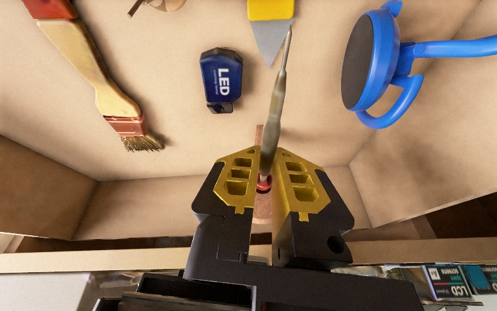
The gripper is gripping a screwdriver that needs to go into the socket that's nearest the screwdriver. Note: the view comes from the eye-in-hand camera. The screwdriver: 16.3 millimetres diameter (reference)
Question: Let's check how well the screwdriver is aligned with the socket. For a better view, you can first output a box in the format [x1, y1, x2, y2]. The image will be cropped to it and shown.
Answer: [220, 130, 320, 230]
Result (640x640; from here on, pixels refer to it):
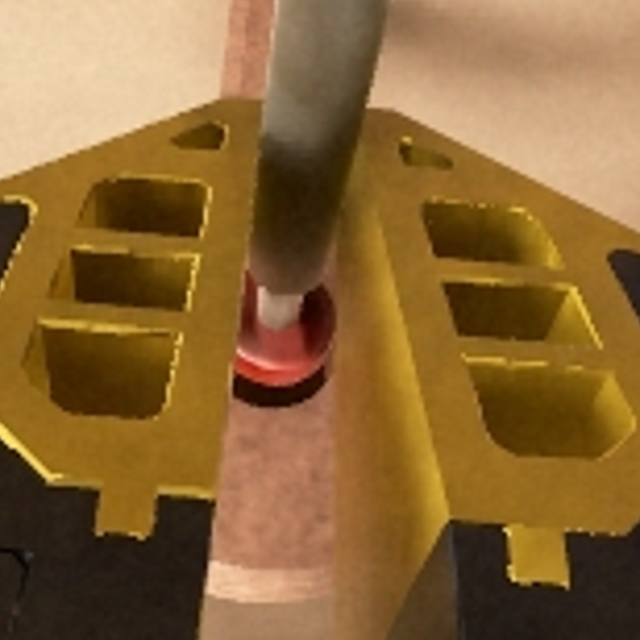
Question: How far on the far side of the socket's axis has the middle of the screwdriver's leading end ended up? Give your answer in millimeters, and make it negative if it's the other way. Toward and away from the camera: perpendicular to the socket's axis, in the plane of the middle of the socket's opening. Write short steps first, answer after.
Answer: Leading end at (274, 332), socket at (269, 342)
Gap along the axis ≈ 4.5 mm
Pushed straight in, it lands at (271, 345)
Its miss has a component of 2.1 px towards the camera
Scale that way ≈ 6.41 px/mm
Offset = 2.1 / 6.41 = 0.3 mm
=> -0.3
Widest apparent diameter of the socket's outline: 138 px
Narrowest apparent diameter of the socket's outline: 126 px
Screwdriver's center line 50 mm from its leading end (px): (311, 121)
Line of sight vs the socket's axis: 23°
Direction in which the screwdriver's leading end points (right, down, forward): [-0.01, 0.57, 0.82]
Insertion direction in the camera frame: [-0.01, 0.53, 0.85]
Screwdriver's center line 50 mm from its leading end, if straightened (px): (313, 139)
